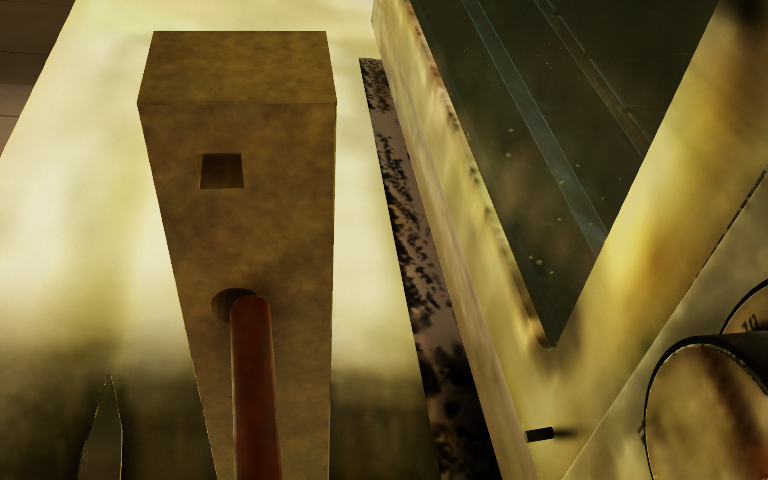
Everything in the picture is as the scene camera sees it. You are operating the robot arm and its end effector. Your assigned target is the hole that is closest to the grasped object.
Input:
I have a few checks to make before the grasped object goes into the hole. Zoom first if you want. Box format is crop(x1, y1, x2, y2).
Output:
crop(130, 250, 350, 470)
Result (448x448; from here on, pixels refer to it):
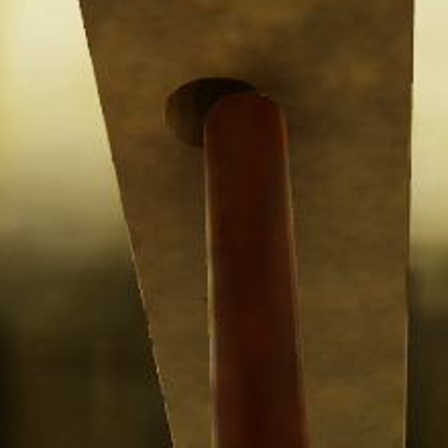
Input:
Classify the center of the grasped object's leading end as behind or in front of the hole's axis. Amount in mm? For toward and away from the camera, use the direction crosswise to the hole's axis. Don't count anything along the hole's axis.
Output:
4.1 mm in front
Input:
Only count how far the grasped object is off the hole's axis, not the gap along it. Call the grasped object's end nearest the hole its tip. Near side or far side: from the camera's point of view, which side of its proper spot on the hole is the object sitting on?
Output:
Near side
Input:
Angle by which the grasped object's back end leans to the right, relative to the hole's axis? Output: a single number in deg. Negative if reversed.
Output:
3
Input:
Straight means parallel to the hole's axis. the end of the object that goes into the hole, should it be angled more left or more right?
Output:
right
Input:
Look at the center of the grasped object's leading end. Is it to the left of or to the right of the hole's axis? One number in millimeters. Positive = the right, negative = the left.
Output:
2.9
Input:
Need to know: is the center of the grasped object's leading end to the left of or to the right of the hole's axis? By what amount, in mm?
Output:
2.9 mm right
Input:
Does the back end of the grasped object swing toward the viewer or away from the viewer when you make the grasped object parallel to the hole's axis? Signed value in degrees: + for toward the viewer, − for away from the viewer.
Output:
7
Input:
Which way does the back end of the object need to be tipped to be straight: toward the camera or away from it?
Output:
The back end needs to be tipped toward the camera.
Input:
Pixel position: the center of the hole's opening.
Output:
(217, 114)
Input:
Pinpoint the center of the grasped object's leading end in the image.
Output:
(244, 110)
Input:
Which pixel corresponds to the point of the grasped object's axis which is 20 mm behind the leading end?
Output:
(252, 275)
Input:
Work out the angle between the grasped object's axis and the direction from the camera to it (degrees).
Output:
55
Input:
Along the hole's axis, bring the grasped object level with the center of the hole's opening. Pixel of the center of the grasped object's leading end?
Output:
(244, 89)
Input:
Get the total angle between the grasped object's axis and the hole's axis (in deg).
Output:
7
